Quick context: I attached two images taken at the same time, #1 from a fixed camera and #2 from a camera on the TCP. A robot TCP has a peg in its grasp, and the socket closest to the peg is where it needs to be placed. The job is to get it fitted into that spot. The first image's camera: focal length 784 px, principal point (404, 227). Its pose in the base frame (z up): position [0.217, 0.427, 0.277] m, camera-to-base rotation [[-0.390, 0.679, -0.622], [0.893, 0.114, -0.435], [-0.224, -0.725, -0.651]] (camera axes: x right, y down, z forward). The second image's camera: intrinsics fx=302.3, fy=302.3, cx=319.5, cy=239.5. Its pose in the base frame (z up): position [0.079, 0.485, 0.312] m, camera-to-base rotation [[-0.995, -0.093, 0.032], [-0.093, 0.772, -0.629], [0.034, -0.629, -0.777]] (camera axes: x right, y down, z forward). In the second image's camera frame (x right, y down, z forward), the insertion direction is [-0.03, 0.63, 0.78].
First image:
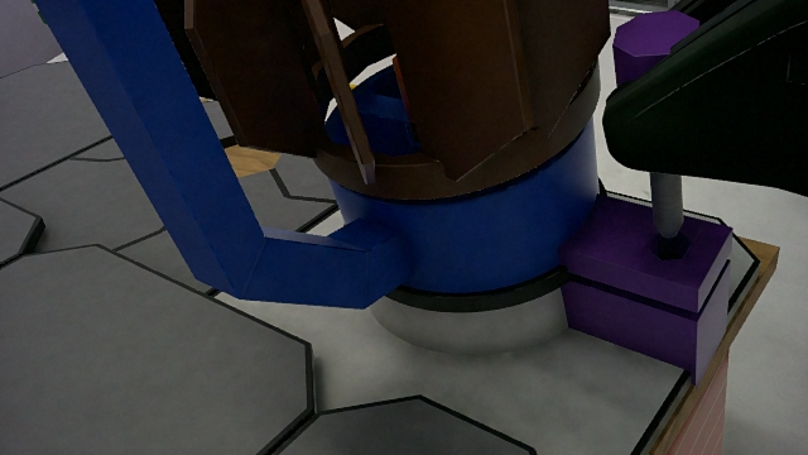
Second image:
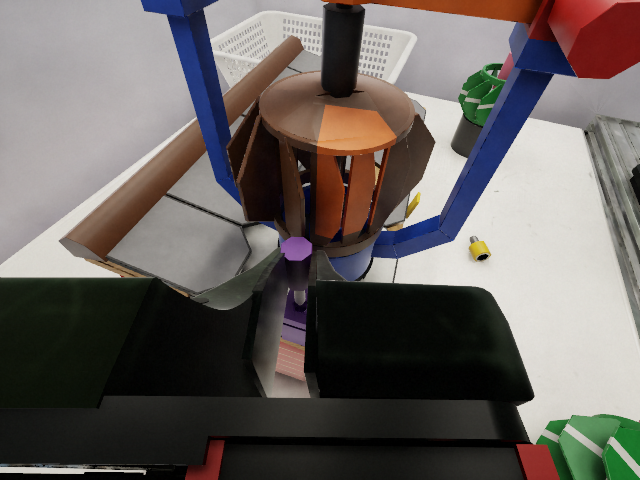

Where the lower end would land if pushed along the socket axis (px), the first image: (669, 244)
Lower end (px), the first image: (669, 233)
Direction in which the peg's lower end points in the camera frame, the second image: [-0.01, 0.66, 0.75]
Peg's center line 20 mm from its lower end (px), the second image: (298, 283)
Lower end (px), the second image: (300, 302)
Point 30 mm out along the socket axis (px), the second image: (299, 278)
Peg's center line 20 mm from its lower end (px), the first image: (664, 161)
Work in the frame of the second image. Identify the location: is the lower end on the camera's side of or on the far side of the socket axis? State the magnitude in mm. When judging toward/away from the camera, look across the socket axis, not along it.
0.0 mm
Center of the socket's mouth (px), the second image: (300, 305)
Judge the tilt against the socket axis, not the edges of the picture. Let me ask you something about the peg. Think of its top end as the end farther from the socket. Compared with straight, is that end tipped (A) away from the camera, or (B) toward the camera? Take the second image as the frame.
A
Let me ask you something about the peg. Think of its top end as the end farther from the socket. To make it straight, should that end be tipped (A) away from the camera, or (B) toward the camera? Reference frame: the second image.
B
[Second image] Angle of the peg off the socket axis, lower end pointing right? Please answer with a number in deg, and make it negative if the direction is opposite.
1.1
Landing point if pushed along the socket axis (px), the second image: (300, 305)
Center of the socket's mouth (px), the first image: (669, 244)
